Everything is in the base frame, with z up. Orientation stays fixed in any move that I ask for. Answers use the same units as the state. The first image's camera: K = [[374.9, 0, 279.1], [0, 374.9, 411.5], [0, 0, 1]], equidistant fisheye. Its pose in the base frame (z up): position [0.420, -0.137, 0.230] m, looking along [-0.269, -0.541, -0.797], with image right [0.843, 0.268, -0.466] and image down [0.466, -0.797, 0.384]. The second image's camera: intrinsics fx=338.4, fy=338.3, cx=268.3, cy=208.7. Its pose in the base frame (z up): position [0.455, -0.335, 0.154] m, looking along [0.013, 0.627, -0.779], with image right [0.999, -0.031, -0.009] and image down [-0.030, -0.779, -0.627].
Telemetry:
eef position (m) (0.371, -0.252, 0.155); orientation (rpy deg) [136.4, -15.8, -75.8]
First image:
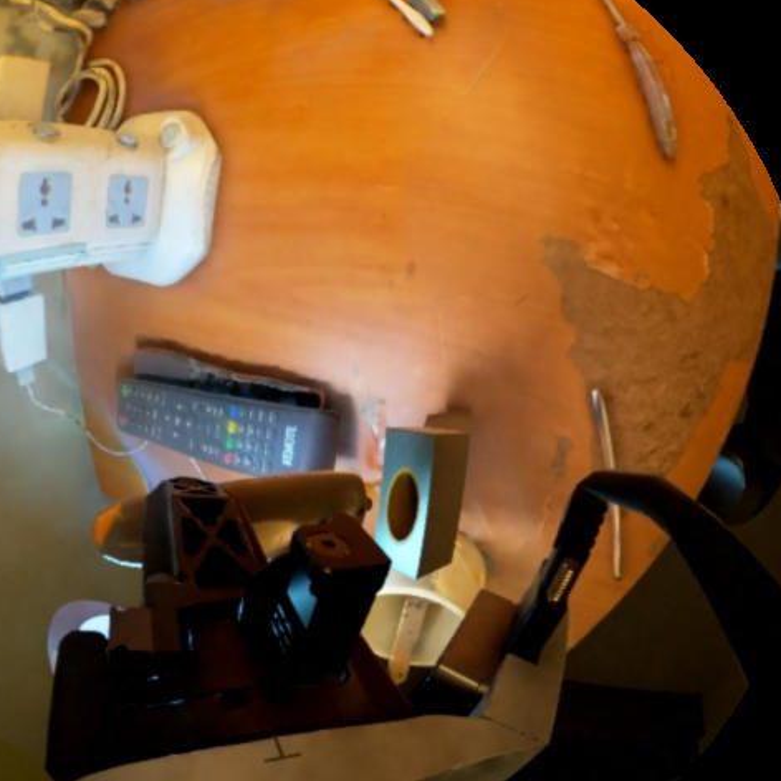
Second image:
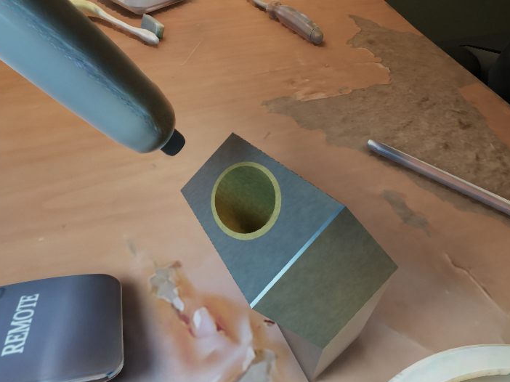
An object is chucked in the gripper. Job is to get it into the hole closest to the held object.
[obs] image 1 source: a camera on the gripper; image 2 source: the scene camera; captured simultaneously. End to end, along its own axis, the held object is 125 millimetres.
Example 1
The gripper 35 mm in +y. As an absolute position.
(0.371, -0.217, 0.155)
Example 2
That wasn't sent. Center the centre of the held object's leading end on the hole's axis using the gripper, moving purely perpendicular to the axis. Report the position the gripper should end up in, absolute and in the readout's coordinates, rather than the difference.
(0.374, -0.256, 0.158)
